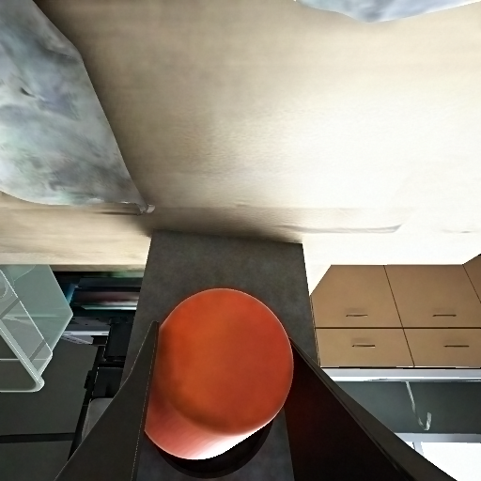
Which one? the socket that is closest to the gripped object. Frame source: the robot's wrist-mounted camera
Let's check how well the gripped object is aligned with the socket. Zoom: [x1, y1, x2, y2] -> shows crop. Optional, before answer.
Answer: [90, 191, 380, 481]
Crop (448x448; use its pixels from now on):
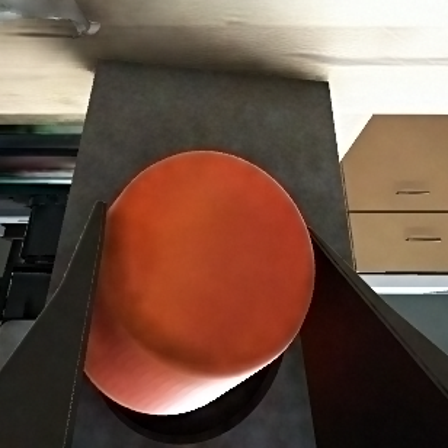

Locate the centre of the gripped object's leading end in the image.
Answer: (172, 285)

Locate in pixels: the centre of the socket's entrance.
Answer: (191, 311)

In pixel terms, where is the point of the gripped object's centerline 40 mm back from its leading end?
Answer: (203, 244)

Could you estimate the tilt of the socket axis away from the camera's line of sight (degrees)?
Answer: 5°

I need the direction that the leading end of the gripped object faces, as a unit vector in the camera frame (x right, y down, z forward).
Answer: [-0.33, 0.66, 0.67]

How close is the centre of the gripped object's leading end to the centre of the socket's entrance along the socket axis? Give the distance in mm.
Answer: Unclear from nearly end-on: probably 3 to 22 mm. A look from the side would settle it.

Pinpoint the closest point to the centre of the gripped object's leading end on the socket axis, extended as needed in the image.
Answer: (194, 311)

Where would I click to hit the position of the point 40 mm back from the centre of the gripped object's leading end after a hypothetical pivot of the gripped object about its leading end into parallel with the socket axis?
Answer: (180, 277)

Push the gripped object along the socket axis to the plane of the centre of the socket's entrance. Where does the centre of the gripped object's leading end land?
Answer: (171, 287)

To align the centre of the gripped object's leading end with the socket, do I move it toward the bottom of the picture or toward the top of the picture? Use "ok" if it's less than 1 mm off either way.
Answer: down

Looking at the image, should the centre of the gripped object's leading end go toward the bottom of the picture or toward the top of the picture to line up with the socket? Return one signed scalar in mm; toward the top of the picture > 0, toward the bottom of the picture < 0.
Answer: -8.4

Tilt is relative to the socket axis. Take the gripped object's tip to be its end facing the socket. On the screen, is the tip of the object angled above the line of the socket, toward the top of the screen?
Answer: No

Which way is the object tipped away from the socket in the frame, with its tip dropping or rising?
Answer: dropping

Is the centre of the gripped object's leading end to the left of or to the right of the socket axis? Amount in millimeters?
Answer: left, 8.6 mm

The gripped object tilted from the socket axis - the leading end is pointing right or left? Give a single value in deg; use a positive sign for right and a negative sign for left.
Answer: -9

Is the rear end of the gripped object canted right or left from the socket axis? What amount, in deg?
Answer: right, 9°
